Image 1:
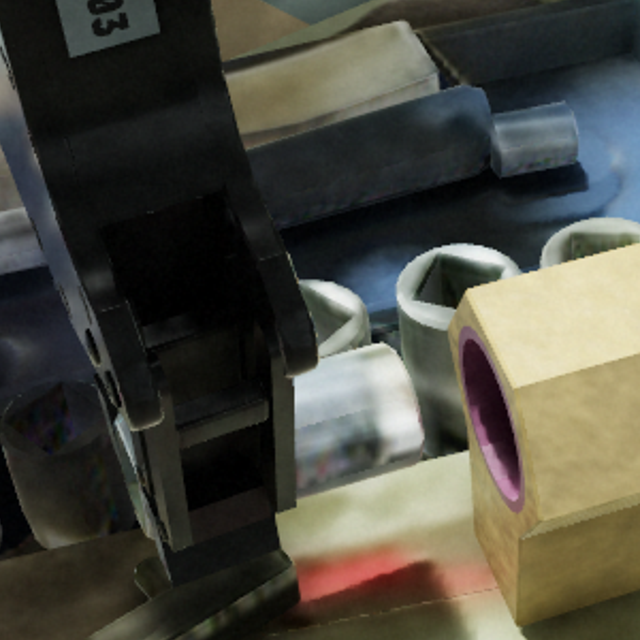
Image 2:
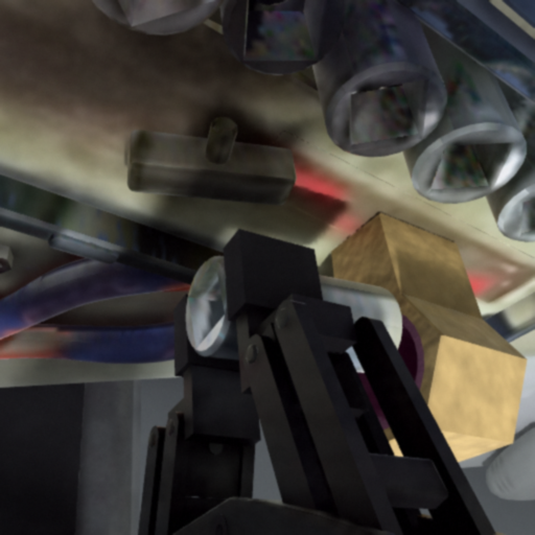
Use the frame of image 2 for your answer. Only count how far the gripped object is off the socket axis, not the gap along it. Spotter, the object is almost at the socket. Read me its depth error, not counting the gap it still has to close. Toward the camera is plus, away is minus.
+7.7 mm
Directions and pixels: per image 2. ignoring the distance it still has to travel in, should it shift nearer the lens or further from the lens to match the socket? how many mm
further from the lens, 7.7 mm
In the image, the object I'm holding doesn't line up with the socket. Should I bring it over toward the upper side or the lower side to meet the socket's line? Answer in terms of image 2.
lower
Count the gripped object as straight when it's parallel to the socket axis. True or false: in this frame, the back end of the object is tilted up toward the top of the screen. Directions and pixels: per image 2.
False
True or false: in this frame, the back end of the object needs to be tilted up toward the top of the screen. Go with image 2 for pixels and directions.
True
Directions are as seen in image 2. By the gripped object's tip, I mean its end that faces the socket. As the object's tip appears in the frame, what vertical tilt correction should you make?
Tip tilted down
